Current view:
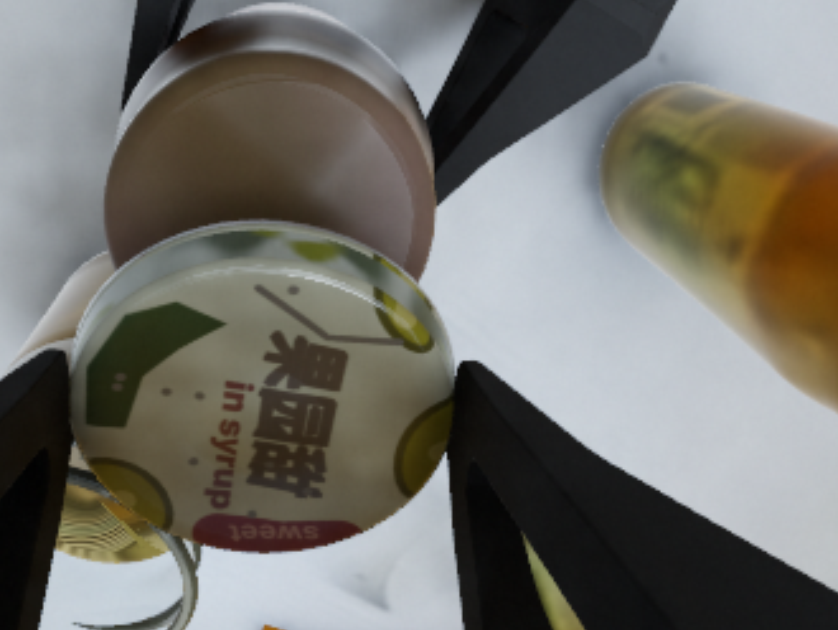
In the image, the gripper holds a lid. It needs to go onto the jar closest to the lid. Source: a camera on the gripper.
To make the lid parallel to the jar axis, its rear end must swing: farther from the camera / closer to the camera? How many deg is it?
Closer, 9 deg
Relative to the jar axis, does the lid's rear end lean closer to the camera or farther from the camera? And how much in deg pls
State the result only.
Farther, 9 deg
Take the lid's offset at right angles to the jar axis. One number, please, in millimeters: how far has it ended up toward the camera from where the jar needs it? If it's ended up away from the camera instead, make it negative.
-23 mm
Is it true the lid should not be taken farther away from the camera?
Yes
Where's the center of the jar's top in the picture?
(268, 228)
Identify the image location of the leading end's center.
(262, 390)
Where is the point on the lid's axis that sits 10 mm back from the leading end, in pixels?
(260, 432)
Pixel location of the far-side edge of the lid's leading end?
(250, 519)
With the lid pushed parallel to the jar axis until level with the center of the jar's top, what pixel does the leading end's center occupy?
(263, 364)
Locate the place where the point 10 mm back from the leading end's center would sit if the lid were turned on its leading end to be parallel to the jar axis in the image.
(259, 423)
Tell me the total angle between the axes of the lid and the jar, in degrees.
9 deg
